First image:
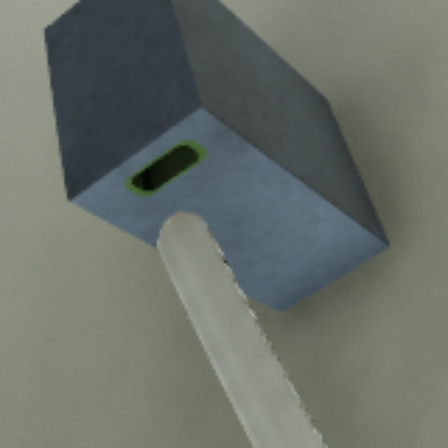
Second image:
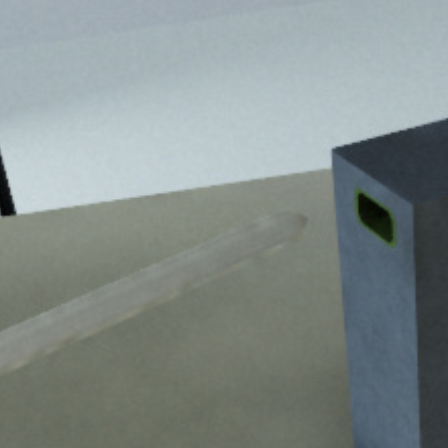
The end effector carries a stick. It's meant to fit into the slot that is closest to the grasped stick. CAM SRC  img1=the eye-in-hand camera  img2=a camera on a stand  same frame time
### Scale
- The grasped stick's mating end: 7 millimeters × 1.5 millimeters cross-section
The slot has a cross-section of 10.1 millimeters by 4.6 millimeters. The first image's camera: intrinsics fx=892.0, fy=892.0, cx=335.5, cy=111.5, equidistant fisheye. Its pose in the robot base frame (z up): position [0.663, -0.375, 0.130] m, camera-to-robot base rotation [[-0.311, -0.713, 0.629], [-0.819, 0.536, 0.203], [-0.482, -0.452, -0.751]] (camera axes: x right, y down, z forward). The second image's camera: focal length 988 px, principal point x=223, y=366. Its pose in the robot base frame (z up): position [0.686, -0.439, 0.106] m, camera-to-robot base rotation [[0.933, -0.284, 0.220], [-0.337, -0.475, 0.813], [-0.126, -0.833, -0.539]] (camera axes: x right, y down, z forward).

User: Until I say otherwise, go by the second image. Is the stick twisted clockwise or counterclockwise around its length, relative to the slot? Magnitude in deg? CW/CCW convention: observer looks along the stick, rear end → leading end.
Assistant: 6 degrees clockwise
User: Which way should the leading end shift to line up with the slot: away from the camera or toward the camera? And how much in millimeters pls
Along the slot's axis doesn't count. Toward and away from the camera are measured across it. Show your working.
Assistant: The second image: leading end at x=302, y=219, slot at x=374, y=217
The first image: leading end at x=173, y=219, slot at x=165, y=168
Let g be the gap along the axis, d the offset away from the second image's camera, and s the offset downward in the second image
s ≈ -2.2 mm
In the second image it looks 8.9 mm out along the axis: 0.92 g + 0.4 d = 8.9
In the first image it looks -0.6 mm across the axis (right is positive): -0.55 d + 0.84 s = -0.6
Solving: g = 10.7 mm, d = -2.3 mm
Answer: 2.3 mm away
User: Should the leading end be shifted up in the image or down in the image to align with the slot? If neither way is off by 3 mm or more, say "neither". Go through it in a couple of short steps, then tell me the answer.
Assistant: Leading end at x=302, y=219, slot at x=374, y=217
Gap along the axis ≈ 10.8 mm
Pushed straight in, it lands at x=377, y=198
Its miss has a component of 16.9 px up in the image
Scale that way ≈ 7.53 px/mm
Offset = 16.9 / 7.53 = 2.2 mm
Answer: neither
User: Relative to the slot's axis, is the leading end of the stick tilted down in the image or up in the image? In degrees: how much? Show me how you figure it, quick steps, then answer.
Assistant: Leading end at x=302, y=219
30 mm back along its center line: x=94, y=311
If it were straight, that would be at x=80, y=280
The difference has a component of 33.5 px down in the image
At about 8.23 px/mm, that's 33.5 / 8.23 = 4.1 mm
Its rear end leans asin(4.1 / 30) = 8° that way, so its leading end points up in the image
Answer: 8 degrees up
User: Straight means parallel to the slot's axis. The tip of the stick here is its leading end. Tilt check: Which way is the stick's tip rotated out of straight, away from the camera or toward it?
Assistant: The tip is rotated 5° away from the camera.
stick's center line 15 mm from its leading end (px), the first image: x=220, y=313
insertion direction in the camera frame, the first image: [-0.31, -0.71, 0.63]
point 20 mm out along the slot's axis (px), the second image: x=236, y=255
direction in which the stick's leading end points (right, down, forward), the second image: [0.86, -0.41, 0.29]
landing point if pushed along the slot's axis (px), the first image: x=157, y=155
